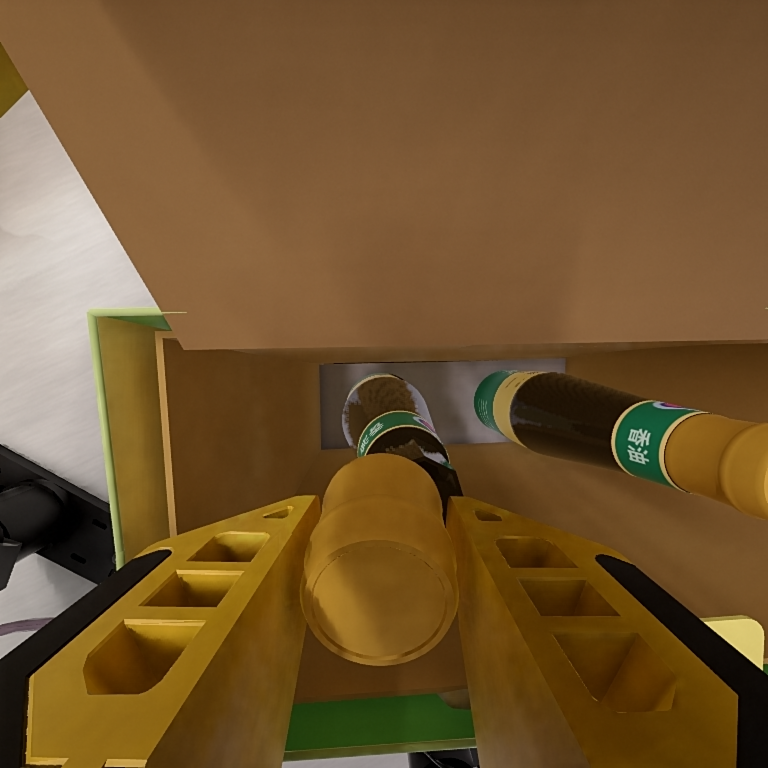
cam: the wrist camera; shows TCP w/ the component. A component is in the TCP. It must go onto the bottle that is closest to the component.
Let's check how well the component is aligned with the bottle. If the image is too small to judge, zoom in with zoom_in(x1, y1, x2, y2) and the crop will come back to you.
zoom_in(250, 390, 500, 640)
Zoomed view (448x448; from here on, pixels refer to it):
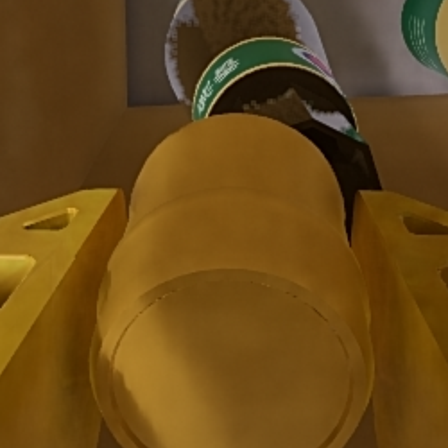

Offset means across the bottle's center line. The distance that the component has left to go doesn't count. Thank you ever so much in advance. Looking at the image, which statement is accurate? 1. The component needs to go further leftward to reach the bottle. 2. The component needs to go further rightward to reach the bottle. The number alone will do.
2

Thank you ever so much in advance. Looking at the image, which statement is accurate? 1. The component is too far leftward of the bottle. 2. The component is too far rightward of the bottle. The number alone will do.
1

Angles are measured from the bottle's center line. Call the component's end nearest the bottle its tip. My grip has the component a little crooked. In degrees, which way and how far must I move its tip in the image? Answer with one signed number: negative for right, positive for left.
7°

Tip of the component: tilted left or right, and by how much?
Right by 7°

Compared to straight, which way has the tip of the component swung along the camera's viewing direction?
Toward the camera

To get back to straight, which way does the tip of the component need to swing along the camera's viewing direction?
Away from the camera

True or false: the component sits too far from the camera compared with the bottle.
False

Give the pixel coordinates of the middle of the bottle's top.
(304, 201)

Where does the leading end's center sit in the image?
(237, 209)

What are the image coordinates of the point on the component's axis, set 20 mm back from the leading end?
(233, 296)

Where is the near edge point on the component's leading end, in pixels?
(206, 116)

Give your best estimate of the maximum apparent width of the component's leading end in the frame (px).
208

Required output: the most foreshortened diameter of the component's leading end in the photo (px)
186

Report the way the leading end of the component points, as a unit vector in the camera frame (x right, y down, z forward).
[0.02, -0.23, 0.97]

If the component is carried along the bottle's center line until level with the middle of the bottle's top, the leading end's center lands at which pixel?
(235, 199)

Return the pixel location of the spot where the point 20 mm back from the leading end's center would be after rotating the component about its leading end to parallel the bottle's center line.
(246, 272)

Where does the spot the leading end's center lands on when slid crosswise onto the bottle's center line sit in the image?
(309, 211)

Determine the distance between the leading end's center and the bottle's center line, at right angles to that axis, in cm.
1.18
